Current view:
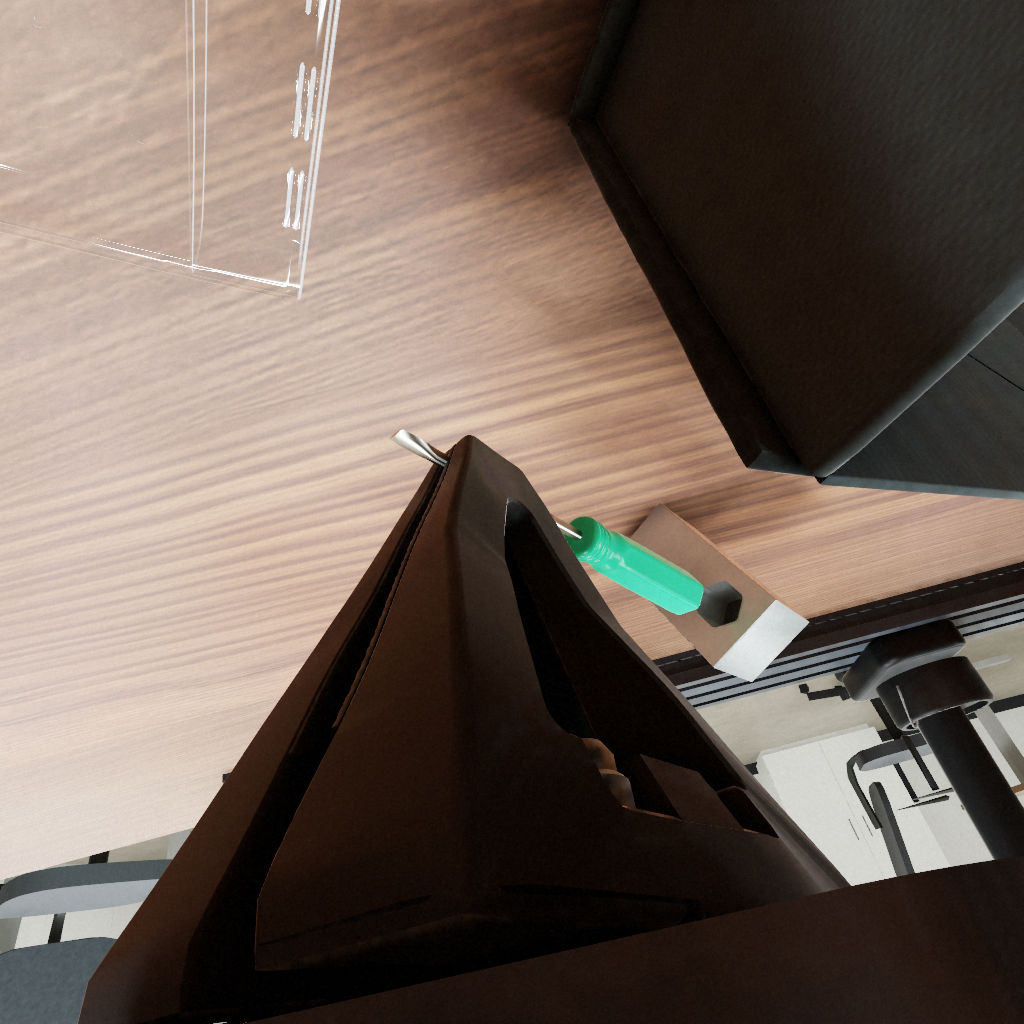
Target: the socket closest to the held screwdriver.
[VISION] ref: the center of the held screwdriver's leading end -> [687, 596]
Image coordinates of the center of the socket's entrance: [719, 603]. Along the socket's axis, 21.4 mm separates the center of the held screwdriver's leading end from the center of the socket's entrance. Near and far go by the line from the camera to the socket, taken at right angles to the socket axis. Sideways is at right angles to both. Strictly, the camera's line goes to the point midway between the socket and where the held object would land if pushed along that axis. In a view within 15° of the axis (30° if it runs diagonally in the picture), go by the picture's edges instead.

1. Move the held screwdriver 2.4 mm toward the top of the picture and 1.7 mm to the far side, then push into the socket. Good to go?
Yes. It's already straight, so go ahead.

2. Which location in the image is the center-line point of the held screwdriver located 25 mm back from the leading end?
[641, 570]

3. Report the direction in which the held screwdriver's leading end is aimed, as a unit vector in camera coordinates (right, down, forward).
[0.65, 0.35, 0.68]

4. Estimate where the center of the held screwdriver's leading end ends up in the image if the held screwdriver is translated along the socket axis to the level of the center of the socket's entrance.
[720, 613]

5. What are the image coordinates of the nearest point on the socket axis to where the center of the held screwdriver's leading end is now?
[686, 585]
